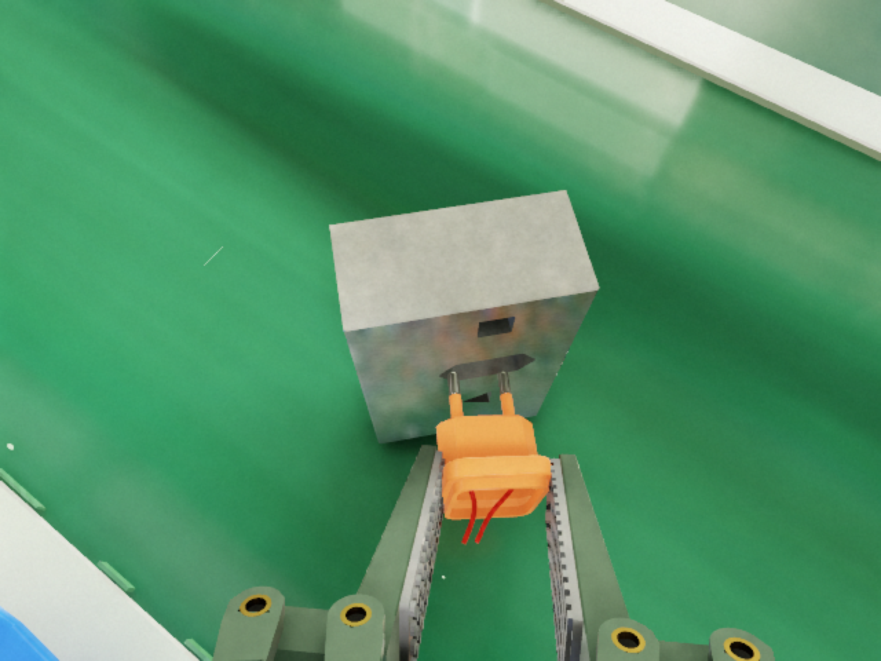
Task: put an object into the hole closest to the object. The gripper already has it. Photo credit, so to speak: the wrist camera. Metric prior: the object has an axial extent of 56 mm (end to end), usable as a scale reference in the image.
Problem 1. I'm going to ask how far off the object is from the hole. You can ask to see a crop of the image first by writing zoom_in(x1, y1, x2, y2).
zoom_in(310, 310, 580, 580)
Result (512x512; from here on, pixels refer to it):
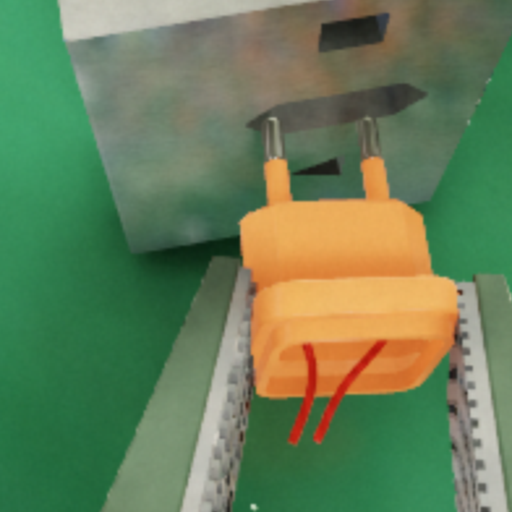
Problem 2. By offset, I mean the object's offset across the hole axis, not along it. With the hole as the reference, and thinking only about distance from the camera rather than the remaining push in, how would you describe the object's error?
Closer to the camera than the target
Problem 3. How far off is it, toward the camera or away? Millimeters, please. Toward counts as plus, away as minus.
+3.5 mm
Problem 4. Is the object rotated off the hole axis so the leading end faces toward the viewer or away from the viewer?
away
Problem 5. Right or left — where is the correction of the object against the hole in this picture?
Right
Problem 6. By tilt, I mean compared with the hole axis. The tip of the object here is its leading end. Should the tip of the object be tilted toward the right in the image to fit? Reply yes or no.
no
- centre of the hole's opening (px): (337, 110)
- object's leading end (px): (318, 119)
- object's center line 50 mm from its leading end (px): (354, 392)
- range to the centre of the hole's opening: 21.9 cm
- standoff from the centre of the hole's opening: 0.23 cm
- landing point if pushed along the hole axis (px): (316, 107)
